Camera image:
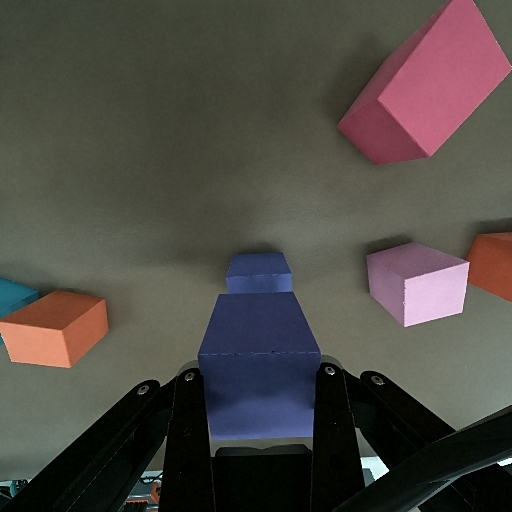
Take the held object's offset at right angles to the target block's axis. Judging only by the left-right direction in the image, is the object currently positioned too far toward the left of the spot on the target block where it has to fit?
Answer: Yes
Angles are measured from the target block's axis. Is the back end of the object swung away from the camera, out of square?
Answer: No
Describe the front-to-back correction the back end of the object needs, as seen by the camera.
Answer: Leaning away from the camera
